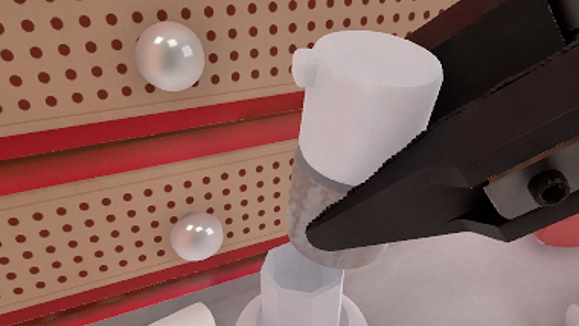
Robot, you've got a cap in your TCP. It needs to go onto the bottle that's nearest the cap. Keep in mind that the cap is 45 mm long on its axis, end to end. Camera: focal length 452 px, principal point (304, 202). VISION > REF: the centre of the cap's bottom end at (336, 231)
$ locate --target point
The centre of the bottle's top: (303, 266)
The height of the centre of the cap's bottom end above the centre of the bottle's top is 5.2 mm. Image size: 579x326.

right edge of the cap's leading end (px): (387, 238)
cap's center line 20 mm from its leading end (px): (352, 165)
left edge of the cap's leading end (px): (285, 224)
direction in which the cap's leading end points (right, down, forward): [-0.12, 0.74, 0.66]
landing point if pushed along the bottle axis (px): (335, 248)
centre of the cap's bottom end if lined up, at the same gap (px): (303, 249)

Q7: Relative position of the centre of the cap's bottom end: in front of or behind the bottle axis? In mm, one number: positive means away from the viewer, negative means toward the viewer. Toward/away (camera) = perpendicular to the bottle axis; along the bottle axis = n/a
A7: 7.3

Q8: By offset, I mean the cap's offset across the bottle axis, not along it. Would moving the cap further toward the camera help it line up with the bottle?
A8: Yes

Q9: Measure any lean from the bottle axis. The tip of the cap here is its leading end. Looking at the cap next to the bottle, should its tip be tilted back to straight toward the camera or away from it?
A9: Its tip should be tilted back toward the camera.

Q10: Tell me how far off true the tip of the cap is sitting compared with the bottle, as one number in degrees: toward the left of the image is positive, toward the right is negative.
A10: 6°

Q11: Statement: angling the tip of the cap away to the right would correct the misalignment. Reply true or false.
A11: true
